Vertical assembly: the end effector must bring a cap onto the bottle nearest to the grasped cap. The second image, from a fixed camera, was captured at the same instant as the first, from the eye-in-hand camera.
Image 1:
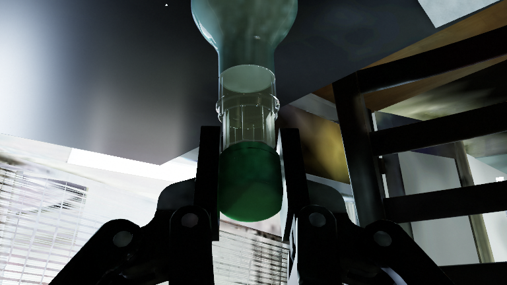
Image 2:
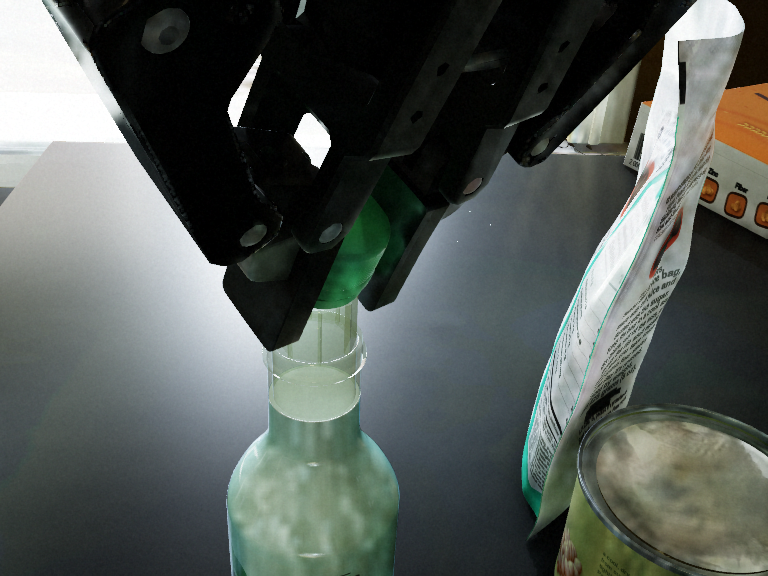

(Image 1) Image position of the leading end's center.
[249, 164]
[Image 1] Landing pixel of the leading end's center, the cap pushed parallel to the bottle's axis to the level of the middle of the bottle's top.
[248, 149]
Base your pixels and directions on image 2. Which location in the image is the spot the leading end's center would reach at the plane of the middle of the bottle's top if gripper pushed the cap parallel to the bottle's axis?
[313, 288]
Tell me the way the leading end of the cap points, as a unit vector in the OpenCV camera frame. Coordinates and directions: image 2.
[-0.35, 0.58, 0.73]
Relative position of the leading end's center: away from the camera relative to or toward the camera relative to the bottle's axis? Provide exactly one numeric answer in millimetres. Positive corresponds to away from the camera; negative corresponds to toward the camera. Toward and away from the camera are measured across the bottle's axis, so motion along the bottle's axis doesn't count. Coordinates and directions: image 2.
1
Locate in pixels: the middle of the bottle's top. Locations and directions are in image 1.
[249, 148]
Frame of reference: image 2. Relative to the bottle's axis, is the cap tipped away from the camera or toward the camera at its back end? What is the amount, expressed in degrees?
20.6° toward
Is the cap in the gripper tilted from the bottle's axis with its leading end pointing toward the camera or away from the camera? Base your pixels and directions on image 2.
away
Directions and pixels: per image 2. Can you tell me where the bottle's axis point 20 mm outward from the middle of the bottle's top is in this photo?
[315, 214]
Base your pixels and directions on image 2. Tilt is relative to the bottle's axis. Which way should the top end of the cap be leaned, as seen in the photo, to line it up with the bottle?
Left
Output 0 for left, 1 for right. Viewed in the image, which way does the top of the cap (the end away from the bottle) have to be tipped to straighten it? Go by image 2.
0
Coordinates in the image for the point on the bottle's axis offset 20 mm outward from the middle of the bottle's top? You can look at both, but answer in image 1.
[250, 199]
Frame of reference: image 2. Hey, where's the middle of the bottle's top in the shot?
[314, 290]
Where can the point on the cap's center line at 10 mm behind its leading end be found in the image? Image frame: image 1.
[249, 184]
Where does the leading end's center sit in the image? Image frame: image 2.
[313, 265]
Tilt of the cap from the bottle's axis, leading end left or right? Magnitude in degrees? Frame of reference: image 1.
0.3° left
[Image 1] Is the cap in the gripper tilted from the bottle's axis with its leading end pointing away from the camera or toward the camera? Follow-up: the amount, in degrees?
26.2° away
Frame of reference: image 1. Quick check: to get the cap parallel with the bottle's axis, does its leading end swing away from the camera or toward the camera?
toward
